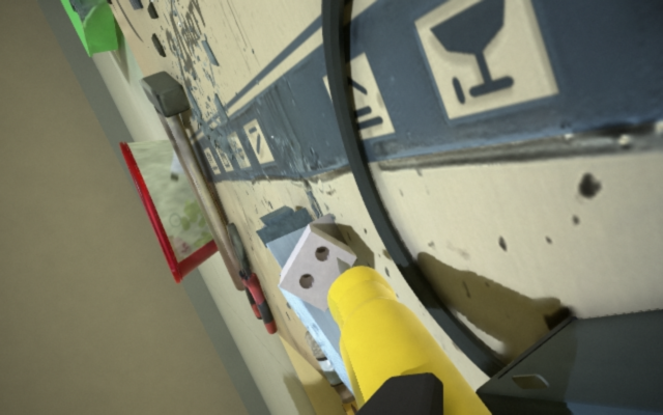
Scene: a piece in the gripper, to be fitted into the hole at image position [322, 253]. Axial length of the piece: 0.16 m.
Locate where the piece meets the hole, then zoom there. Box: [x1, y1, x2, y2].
[290, 210, 400, 320]
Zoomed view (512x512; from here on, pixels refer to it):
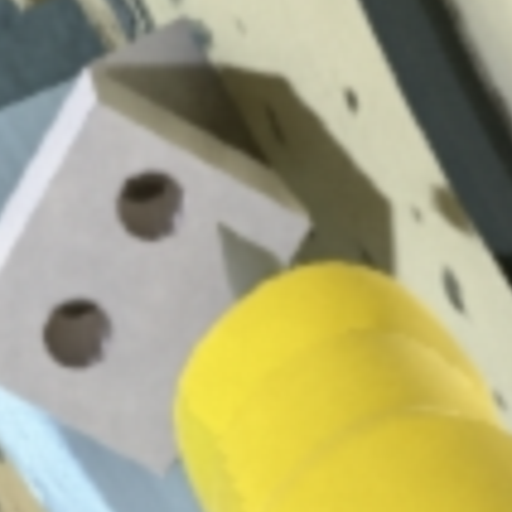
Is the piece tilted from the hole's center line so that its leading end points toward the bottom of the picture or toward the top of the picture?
up
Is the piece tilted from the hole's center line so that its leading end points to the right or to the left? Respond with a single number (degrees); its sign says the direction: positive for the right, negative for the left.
-4
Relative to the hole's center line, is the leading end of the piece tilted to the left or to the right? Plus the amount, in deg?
left, 4 degrees
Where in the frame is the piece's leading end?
[237, 241]
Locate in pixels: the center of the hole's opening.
[151, 206]
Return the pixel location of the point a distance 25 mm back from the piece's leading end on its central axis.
[278, 319]
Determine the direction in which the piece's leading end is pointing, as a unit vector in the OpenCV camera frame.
[-0.14, -0.19, 0.97]
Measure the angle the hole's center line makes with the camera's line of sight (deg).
10 degrees
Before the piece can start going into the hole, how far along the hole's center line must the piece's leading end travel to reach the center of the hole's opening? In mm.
Unclear from nearly end-on: about 8 to 36 mm. A side view would help.
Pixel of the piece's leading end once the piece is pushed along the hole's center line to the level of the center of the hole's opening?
[215, 202]
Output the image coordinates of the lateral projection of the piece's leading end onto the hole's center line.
[166, 245]
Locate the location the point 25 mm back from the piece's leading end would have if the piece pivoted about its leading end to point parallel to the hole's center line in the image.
[262, 286]
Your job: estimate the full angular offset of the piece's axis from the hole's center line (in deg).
8 degrees
